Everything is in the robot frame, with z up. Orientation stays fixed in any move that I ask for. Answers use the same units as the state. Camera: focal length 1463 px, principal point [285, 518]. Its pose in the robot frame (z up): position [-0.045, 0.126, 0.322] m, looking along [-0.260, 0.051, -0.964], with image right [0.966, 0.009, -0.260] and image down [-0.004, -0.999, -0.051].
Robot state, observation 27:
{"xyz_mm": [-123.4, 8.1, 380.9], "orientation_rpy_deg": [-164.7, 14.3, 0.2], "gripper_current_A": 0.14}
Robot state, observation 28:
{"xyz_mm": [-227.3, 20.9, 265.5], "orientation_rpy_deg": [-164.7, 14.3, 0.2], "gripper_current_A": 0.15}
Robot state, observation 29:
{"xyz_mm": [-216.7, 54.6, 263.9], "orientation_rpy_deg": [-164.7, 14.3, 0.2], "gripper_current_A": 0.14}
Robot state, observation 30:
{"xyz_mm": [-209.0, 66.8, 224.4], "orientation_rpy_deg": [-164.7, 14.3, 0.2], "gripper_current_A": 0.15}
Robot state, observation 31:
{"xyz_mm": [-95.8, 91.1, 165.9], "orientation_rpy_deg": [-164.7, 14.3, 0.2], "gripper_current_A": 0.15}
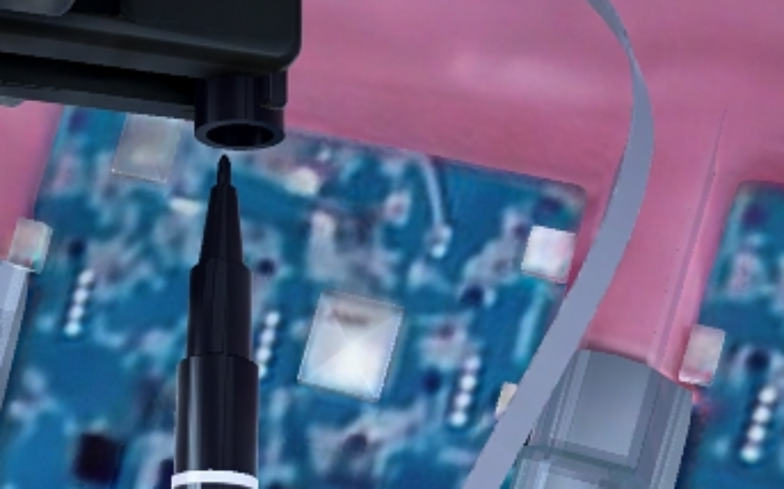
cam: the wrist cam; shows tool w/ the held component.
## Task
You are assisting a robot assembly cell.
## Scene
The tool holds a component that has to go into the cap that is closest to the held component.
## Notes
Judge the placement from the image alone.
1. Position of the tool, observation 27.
[-123.4, 8.1, 380.9]

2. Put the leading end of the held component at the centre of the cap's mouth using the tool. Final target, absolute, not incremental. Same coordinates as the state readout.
[-94.2, 93.7, 165.2]

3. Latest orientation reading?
[-164.7, 14.3, 0.2]
